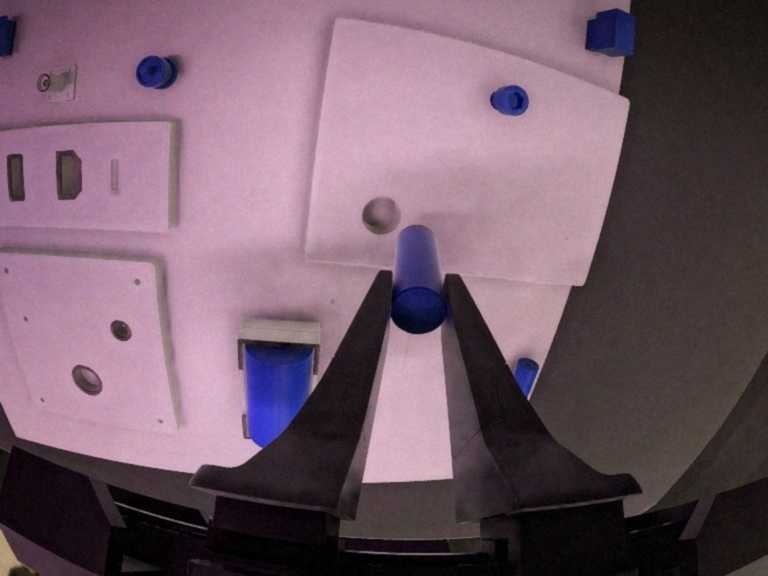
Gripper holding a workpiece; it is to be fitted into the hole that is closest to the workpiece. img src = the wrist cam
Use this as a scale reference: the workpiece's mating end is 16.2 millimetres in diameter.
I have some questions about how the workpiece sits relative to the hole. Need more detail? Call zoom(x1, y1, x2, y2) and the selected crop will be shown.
zoom(320, 130, 530, 340)
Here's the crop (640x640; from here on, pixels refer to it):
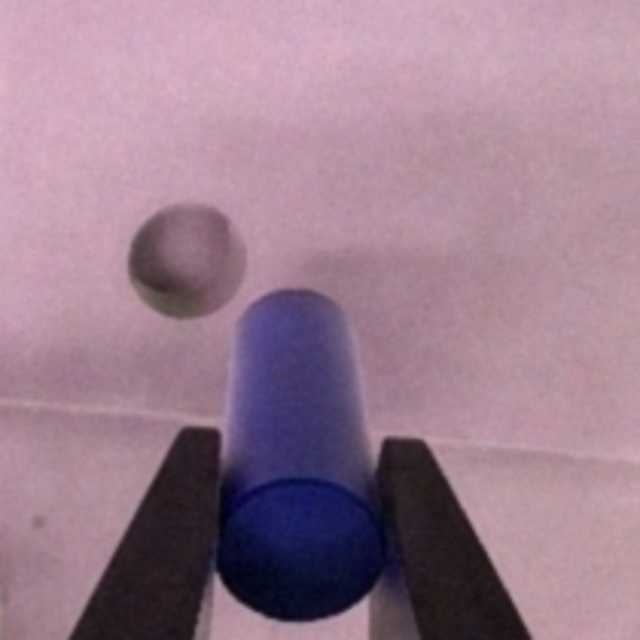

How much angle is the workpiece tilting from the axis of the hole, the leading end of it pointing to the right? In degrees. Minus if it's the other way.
+13

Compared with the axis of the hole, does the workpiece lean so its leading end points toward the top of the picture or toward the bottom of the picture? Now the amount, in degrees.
5° up

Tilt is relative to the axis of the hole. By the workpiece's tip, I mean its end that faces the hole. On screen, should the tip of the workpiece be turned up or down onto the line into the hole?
down

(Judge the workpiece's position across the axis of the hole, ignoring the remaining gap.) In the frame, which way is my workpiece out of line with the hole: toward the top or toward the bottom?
bottom

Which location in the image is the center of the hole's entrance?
[188, 261]

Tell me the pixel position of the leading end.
[294, 345]

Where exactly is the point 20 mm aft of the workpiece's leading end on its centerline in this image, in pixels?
[295, 413]

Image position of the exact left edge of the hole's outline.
[128, 264]

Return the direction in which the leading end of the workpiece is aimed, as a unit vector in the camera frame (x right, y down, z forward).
[0.07, -0.49, 0.87]

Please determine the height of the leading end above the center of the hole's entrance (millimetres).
20

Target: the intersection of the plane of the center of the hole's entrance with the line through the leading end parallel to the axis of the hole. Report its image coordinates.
[262, 303]
